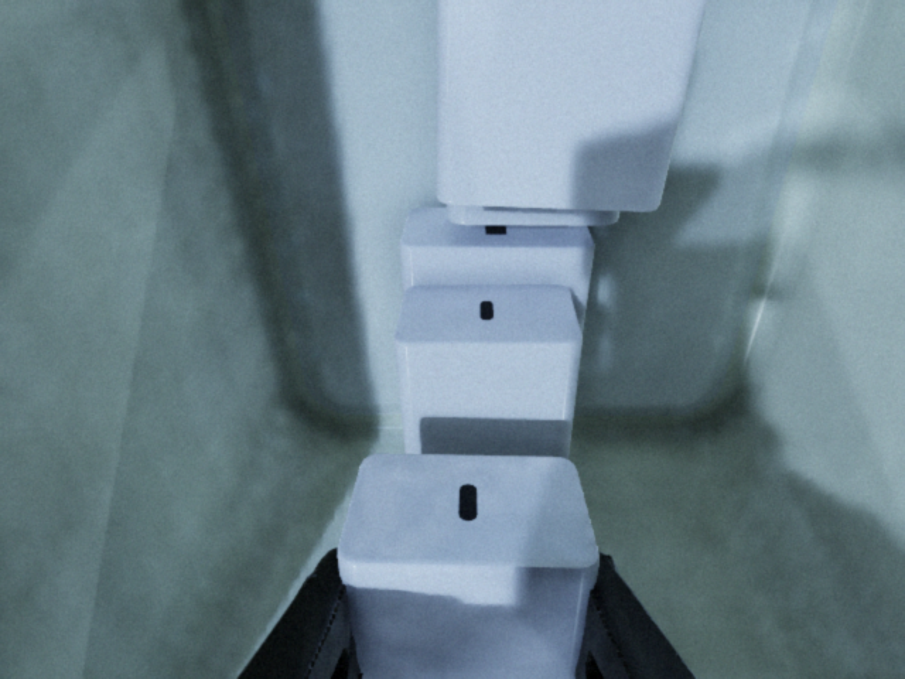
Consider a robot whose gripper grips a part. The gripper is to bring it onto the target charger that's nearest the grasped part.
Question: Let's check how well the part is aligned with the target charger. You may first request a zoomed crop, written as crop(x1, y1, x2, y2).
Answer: crop(200, 129, 750, 679)
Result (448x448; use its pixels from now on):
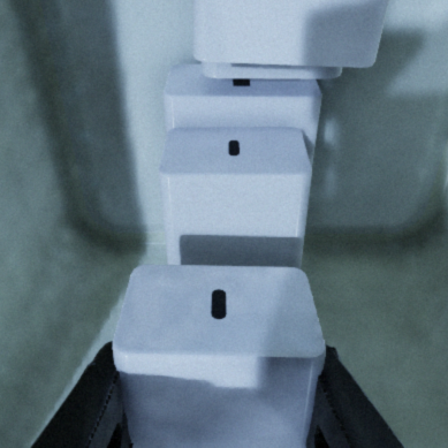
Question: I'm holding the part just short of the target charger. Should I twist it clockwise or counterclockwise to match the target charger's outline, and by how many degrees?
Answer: Counterclockwise, 2 degrees.
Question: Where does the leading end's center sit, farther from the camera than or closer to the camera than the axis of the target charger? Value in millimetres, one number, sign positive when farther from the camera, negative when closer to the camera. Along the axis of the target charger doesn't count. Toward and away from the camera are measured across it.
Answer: +9.8
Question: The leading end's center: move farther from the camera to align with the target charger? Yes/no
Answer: no
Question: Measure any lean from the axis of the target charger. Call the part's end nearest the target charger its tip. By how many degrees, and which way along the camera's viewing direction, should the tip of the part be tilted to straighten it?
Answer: 7° toward the camera
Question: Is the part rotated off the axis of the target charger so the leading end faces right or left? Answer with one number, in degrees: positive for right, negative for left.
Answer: -1
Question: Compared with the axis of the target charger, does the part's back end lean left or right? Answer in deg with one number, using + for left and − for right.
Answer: -1
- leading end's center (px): (217, 332)
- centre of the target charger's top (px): (234, 238)
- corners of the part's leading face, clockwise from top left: (136, 262), (302, 265), (287, 392), (146, 388)
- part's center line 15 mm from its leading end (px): (217, 384)
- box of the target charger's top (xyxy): [159, 174, 310, 291]
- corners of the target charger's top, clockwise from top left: (159, 174), (310, 174), (297, 291), (171, 290)
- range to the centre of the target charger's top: 12.9 cm
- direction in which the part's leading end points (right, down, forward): [0.03, -0.44, 0.90]
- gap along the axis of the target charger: 23.8 mm
